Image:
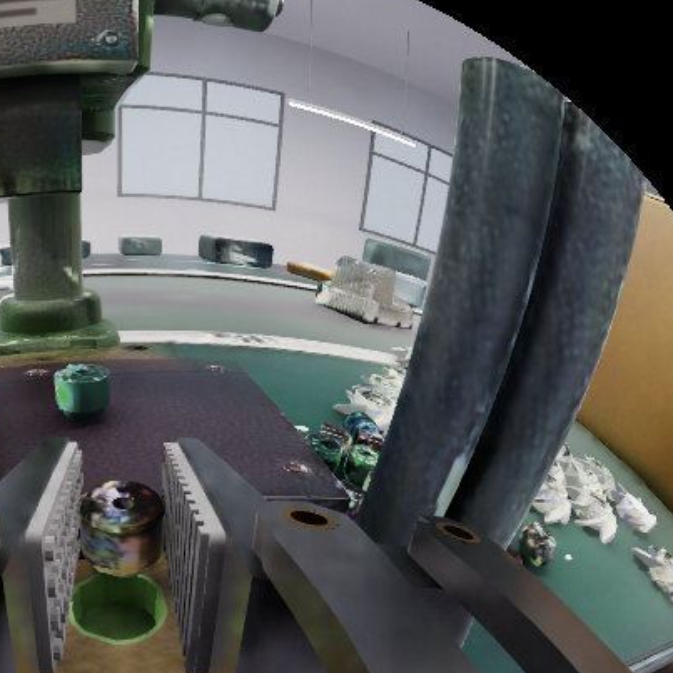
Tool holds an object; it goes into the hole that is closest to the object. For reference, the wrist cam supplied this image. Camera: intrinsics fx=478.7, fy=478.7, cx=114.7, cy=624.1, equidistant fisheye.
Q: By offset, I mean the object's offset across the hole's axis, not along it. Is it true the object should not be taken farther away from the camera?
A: Yes

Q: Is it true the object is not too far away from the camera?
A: No

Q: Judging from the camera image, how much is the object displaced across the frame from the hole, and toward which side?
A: 0.9 mm toward the right

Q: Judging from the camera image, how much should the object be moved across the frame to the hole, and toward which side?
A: 0.9 mm toward the left

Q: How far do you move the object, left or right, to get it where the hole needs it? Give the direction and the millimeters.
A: 0.9 mm left
